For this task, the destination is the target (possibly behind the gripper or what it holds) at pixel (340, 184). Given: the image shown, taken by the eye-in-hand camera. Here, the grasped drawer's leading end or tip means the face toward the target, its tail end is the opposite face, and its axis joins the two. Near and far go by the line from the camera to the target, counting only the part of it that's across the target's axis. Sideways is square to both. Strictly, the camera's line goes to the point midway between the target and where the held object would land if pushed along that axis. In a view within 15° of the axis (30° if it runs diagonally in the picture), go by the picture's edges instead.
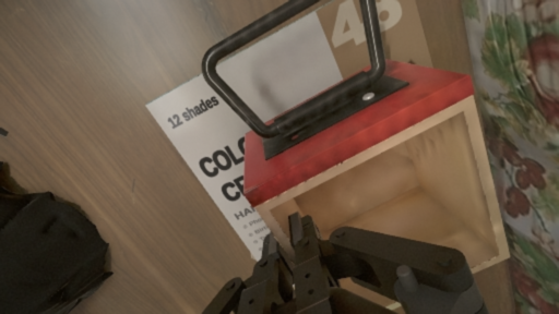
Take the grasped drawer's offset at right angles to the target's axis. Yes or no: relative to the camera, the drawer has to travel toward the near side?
No
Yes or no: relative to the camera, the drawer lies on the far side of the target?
No
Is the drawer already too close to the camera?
Yes
